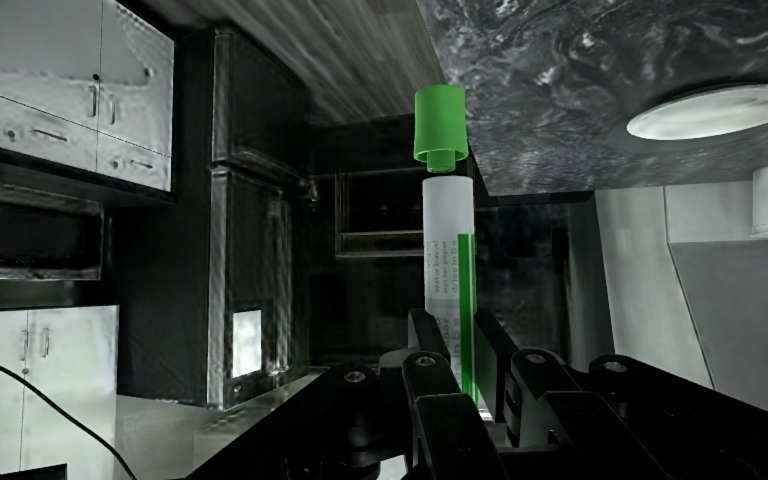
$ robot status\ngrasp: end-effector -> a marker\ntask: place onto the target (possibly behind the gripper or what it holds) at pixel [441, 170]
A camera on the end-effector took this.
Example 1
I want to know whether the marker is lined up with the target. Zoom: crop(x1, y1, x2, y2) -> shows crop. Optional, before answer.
crop(380, 150, 500, 270)
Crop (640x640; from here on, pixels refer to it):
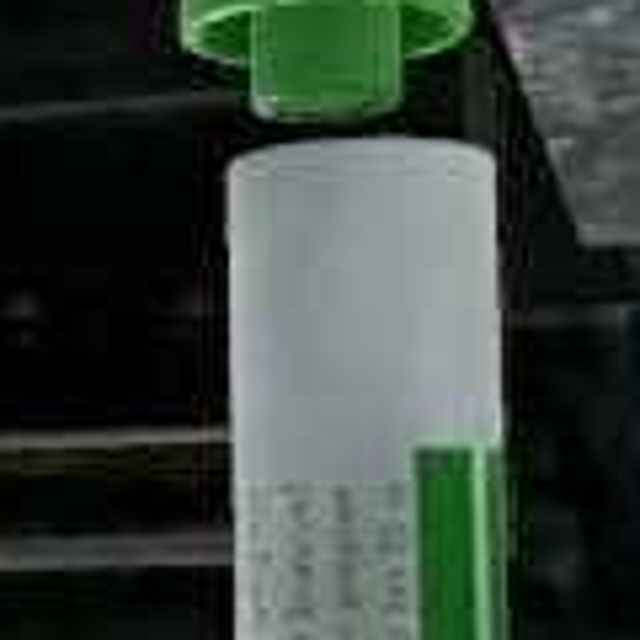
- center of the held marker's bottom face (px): (359, 156)
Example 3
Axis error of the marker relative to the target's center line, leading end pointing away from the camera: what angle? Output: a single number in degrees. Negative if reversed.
-4
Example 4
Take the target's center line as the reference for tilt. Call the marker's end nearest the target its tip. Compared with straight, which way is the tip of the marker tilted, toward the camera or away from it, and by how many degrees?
Toward the camera, 4°
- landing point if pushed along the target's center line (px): (358, 106)
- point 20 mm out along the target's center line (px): (333, 417)
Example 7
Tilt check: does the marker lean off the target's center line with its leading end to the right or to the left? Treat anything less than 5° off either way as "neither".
neither
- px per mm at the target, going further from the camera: 3.6
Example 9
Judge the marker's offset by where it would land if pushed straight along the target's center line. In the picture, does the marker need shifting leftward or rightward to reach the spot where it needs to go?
It needs shifting leftward.
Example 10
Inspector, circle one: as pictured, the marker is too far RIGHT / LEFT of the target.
Right
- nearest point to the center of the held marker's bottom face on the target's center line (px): (327, 158)
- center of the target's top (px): (326, 107)
